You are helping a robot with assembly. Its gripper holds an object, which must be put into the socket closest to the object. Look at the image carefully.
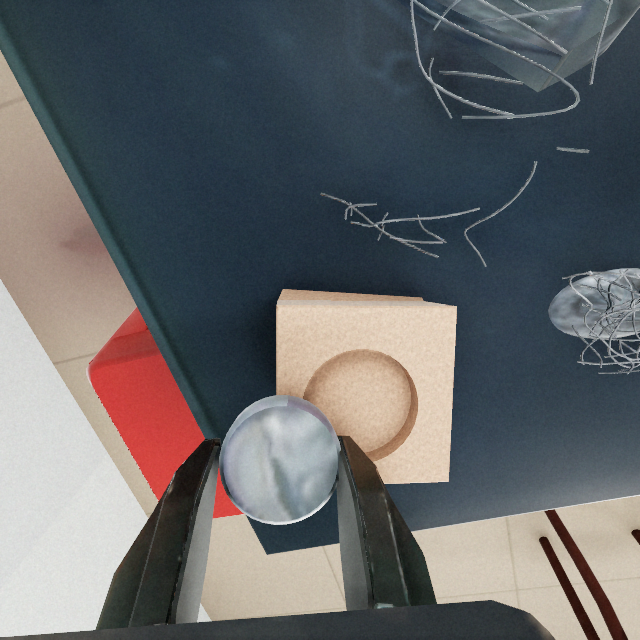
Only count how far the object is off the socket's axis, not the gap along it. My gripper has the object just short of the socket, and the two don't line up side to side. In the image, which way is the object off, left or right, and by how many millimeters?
Left, 29.2 mm

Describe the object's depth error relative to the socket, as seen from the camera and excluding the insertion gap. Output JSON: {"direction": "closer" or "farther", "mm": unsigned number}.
{"direction": "farther", "mm": 5.5}

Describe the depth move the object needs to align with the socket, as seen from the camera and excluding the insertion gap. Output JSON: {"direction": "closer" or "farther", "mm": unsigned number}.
{"direction": "closer", "mm": 5.5}

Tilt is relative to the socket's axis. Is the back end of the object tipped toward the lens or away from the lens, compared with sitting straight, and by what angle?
Toward the lens, 8°

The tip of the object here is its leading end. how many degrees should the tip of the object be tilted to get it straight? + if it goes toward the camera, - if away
+8°
